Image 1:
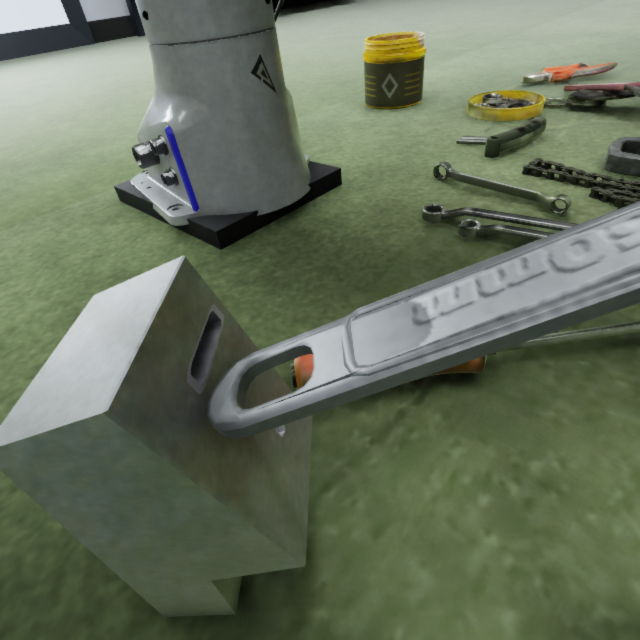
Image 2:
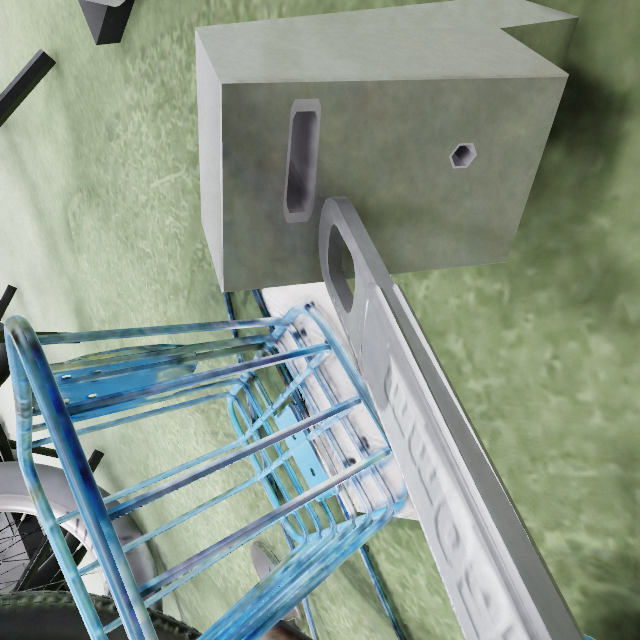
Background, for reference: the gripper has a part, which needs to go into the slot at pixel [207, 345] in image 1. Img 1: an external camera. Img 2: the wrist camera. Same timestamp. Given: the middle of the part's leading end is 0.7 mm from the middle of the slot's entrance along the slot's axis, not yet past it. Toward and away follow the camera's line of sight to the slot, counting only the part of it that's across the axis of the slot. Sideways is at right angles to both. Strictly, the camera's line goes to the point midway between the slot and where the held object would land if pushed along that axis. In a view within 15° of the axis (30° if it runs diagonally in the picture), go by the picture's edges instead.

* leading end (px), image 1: x=212, y=405
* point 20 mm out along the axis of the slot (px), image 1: x=270, y=322
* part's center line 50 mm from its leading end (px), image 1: x=393, y=339
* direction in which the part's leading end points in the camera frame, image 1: [-0.88, 0.36, 0.31]
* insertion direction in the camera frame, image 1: [-0.90, 0.31, 0.30]
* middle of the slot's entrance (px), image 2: x=301, y=164
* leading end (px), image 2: x=326, y=222
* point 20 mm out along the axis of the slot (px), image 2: x=326, y=209
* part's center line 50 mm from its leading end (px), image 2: x=389, y=358
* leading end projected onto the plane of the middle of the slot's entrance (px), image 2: x=325, y=221
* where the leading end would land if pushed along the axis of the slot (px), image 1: x=210, y=406
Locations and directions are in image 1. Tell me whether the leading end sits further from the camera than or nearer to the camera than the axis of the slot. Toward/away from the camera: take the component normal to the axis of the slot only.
nearer
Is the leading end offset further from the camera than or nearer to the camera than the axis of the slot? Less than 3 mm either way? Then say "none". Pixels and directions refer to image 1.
nearer
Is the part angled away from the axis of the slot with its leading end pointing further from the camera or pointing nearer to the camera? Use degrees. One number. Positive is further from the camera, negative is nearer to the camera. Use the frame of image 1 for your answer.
+1.2
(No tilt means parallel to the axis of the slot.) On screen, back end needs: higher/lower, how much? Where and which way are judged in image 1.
Lower, 2.8°
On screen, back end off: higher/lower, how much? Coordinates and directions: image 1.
Higher, 2.8°
